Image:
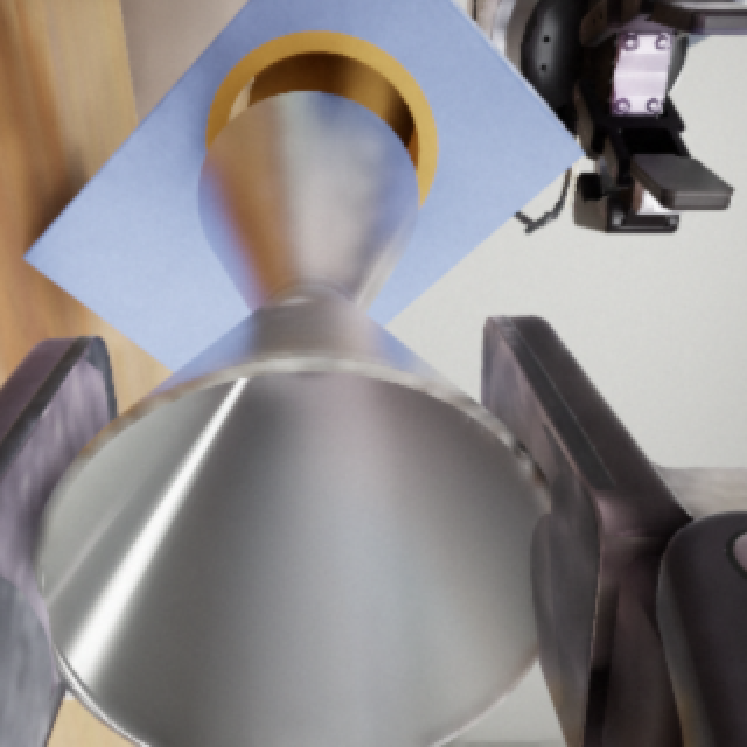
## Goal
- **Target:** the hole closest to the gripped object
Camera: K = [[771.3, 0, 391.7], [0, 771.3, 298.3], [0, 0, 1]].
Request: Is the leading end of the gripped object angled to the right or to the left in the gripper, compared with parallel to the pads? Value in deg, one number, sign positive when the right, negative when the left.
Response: 0
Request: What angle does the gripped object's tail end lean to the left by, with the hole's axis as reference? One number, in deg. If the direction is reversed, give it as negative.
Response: -4
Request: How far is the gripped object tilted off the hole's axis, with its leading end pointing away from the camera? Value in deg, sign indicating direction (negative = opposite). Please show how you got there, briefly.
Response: Leading end at [309, 203]
50 mm back along its center line: [309, 288]
If it were straight, that would be at [282, 313]
The difference has a component of 29.4 px nearer to the camera
At about 5.53 px/mm, that's 29.4 / 5.53 = 5.3 mm
Its tail end leans asin(5.3 / 50) = 6° that way, so its leading end points further from the camera
Answer: 6
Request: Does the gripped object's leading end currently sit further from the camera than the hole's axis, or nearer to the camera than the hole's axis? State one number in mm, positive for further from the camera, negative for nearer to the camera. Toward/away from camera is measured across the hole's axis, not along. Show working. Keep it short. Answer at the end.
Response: Leading end at [309, 203], hole at [322, 151]
Gap along the axis ≈ 31.9 mm
Pushed straight in, it lands at [321, 159]
Its miss has a component of 7.8 px further from the camera
Scale that way ≈ 3.8 px/mm
Offset = 7.8 / 3.8 = 2.1 mm
Answer: 2.1
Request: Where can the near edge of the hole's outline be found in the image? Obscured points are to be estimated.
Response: [346, 55]
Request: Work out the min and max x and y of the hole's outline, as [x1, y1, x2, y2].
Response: [225, 51, 418, 240]
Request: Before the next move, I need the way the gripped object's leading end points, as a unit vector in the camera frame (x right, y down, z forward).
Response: [-0.10, -0.38, 0.92]
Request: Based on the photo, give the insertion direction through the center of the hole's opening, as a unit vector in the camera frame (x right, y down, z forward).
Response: [-0.01, -0.46, 0.89]
